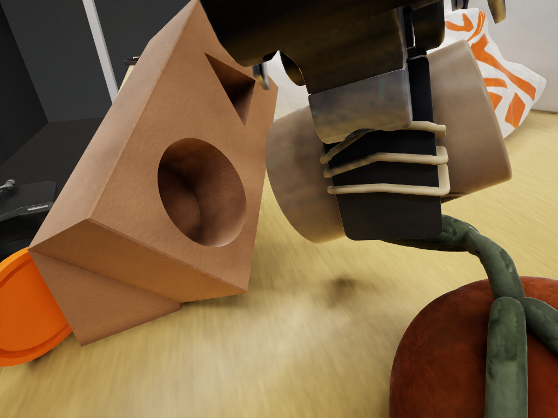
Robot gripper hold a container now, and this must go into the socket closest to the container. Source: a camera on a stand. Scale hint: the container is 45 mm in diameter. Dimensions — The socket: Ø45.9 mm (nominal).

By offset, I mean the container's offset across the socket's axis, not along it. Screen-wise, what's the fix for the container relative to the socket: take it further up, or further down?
Take it further up on the screen.

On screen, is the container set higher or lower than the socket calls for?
lower

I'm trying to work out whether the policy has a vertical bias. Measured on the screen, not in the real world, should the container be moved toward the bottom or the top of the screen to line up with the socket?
Top

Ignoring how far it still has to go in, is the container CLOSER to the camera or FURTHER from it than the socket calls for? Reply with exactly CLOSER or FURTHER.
FURTHER

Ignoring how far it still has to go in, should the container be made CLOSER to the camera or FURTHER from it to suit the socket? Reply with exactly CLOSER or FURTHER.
CLOSER

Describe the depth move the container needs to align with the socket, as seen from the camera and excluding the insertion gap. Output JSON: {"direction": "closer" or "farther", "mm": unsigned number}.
{"direction": "closer", "mm": 3.0}
